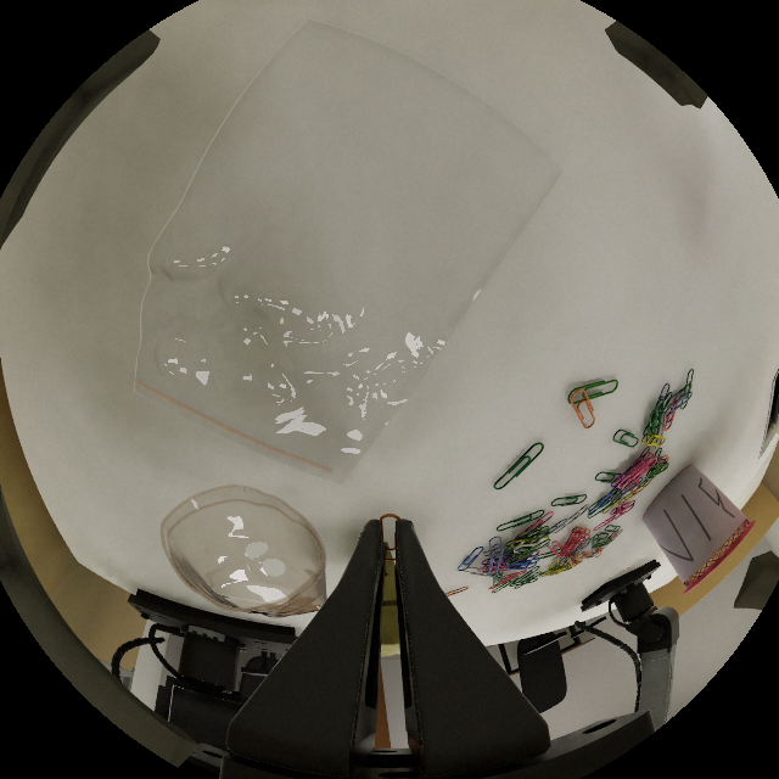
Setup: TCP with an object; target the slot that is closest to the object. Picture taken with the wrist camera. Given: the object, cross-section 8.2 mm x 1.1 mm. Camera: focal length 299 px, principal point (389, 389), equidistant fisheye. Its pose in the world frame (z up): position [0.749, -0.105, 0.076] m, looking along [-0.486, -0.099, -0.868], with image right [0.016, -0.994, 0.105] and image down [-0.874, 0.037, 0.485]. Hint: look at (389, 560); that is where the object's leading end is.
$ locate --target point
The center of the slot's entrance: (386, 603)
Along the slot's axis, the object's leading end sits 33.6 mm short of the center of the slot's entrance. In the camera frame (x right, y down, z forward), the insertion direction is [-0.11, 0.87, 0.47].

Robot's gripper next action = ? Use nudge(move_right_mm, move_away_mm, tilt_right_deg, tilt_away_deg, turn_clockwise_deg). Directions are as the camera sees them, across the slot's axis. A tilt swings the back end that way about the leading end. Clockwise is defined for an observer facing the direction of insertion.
nudge(3.5, -5.3, 7, 2, -10)

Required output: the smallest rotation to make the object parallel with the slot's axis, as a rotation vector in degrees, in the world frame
[0, 0, -7]

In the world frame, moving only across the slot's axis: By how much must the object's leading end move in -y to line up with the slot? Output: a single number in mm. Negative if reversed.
+1.6

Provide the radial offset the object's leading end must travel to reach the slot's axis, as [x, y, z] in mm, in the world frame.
[-0.1, -1.6, 6.2]

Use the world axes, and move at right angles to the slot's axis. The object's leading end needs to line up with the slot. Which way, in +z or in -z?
+z

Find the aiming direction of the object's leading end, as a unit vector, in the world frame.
[-1.00, -0.03, 0.00]
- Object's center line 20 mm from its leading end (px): (389, 533)
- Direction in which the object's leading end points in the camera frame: [0.01, 0.87, 0.49]
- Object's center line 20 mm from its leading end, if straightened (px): (396, 533)
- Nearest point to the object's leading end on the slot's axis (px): (395, 573)
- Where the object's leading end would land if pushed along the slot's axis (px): (382, 592)
